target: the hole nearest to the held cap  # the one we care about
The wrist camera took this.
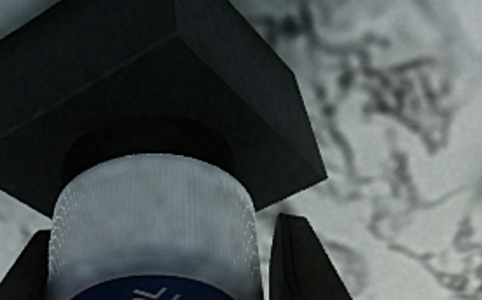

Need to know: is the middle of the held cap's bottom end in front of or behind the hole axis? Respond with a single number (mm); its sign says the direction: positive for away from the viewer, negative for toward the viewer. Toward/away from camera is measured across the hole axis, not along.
-8.6
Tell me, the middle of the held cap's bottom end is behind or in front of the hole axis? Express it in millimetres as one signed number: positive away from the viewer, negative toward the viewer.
-8.6
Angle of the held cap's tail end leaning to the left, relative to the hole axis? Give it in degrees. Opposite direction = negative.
4
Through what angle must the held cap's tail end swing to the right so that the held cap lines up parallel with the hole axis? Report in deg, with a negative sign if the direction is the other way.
4
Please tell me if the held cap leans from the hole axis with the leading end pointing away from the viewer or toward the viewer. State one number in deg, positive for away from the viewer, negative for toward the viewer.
4
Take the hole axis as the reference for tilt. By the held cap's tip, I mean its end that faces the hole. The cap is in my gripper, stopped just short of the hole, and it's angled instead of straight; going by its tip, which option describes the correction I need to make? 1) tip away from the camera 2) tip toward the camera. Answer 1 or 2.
2
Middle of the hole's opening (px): [149, 172]
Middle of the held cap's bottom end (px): [154, 219]
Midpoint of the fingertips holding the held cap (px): [154, 259]
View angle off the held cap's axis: 56°
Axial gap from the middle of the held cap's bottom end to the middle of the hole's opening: 14.1 mm
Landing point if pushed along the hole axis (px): [151, 142]
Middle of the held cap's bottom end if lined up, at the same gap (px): [152, 249]
